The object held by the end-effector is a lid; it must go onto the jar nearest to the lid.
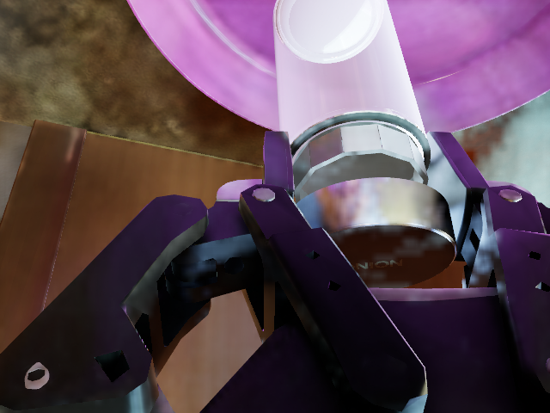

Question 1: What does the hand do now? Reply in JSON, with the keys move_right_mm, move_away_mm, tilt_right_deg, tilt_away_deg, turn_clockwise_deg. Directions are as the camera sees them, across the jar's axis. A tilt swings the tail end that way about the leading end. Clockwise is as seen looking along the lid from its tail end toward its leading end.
{"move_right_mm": -0.1, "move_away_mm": 0.3, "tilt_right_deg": 3, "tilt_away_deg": -7, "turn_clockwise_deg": 0}
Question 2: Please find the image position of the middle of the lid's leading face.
x=365, y=221
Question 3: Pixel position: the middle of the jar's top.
x=360, y=195
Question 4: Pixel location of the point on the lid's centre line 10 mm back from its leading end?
x=369, y=254
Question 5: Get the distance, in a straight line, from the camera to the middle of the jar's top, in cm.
15.5 cm
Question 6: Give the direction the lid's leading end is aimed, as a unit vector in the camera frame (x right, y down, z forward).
[-0.02, -0.86, 0.50]
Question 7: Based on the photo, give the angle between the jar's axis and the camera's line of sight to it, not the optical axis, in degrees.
52.0
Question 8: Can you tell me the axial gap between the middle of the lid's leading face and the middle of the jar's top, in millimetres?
9
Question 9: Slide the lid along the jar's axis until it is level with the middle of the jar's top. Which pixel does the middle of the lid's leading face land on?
x=361, y=194
